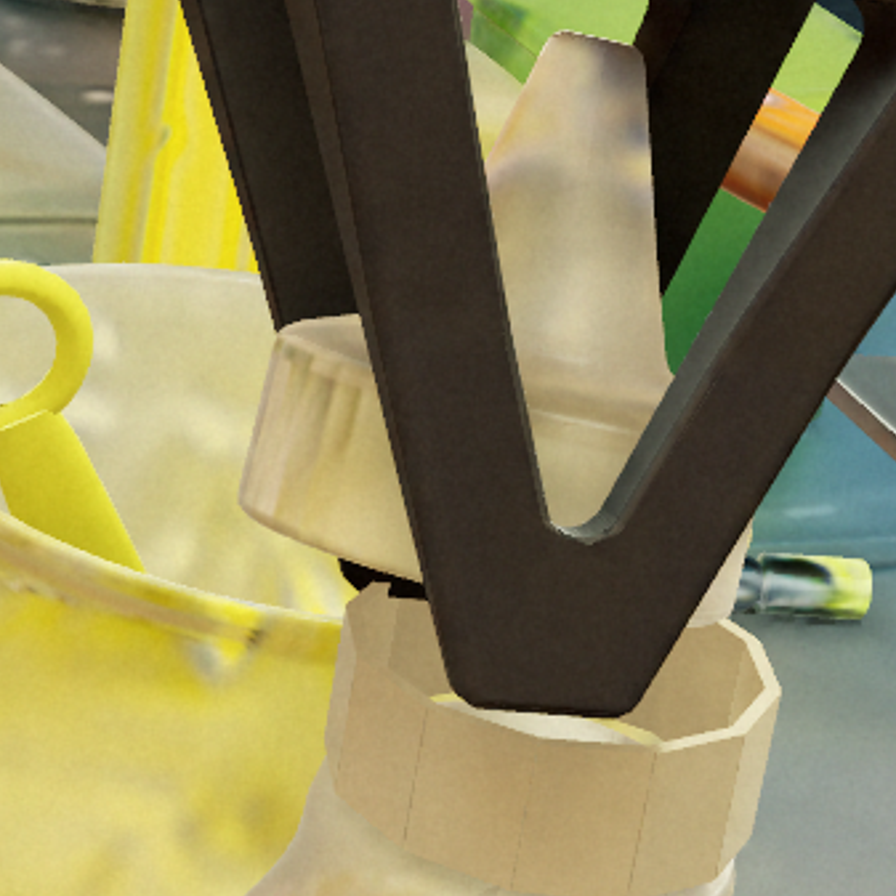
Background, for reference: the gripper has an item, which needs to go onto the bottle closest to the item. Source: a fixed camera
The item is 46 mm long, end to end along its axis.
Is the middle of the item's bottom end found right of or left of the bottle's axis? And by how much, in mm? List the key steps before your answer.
Leading end at (483, 569), bottle at (563, 648)
Gap along the axis ≈ 10.9 mm
Pushed straight on, it lands at (463, 684)
Its miss has a component of 91.9 px left
Scale that way ≈ 11.49 px/mm
Offset = 91.9 / 11.49 = 8.0 mm
So: Left, 8.0 mm
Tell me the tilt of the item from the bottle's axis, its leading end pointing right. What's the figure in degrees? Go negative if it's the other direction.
-1
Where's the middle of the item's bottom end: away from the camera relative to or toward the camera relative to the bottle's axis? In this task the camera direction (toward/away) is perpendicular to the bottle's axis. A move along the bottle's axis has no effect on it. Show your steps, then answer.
Leading end at (483, 569), bottle at (563, 648)
Gap along the axis ≈ 10.9 mm
Pushed straight on, it lands at (463, 684)
Its miss has a component of 53.4 px toward the camera
Scale that way ≈ 4.95 px/mm
Offset = 53.4 / 4.95 = 10.8 mm
So: Toward
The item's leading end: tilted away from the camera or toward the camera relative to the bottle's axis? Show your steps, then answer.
If it were straight, the item would be seen about 66° from end-on
It's seen about 82° from end-on
Its upper end leans 82 - 66 = 16° away from the camera, so its leading end points toward the camera
So: Toward
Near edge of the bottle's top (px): (548, 745)
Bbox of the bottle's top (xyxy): [347, 552, 778, 752]
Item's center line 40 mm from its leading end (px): (574, 105)
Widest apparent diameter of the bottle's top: 435 px
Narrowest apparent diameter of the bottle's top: 185 px
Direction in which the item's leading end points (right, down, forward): [-0.19, 0.98, 0.07]
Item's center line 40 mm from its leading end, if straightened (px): (562, 125)
